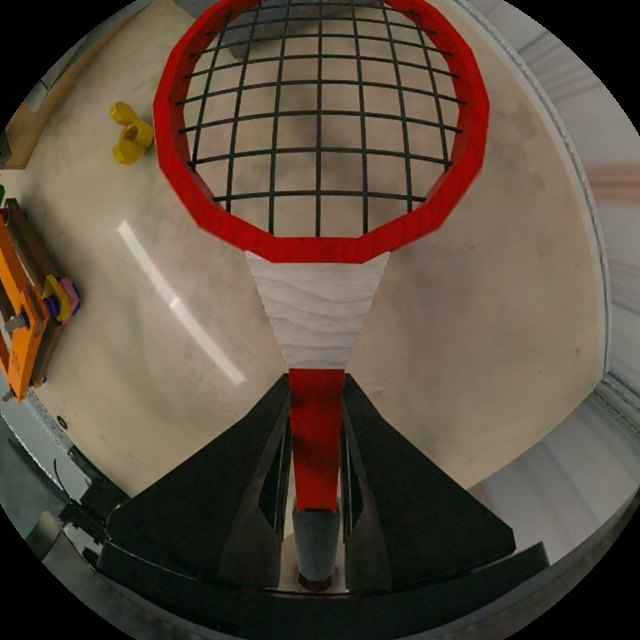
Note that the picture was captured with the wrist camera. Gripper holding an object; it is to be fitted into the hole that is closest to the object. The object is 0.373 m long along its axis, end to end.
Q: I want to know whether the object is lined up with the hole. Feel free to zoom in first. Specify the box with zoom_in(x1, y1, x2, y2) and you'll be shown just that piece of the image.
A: zoom_in(270, 510, 370, 610)
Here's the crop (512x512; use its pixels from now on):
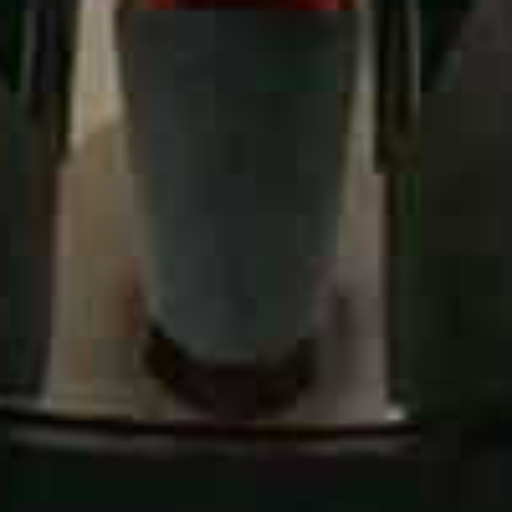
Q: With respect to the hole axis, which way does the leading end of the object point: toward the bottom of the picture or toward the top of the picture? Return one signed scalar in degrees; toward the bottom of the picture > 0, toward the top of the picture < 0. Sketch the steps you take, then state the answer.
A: Leading end at (239, 293)
50 mm back along its center line: (239, 145)
If it were straight, that would be at (263, 195)
The difference has a component of 50.9 px toward the top of the picture
At about 7.37 px/mm, that's 50.9 / 7.37 = 6.9 mm
Its tail end leans asin(6.9 / 50) = 8° that way, so its leading end points toward the bottom of the picture
Answer: 8
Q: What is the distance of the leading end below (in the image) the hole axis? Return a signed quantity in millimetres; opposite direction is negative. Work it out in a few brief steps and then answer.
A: Leading end at (239, 293), hole at (238, 339)
Gap along the axis ≈ 5.5 mm
Pushed straight in, it lands at (237, 301)
Its miss has a component of 38.0 px toward the top of the picture
Scale that way ≈ 5.83 px/mm
Offset = 38.0 / 5.83 = 6.5 mm
Answer: -6.5
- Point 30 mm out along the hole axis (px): (250, 295)
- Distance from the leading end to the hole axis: 6.5 mm
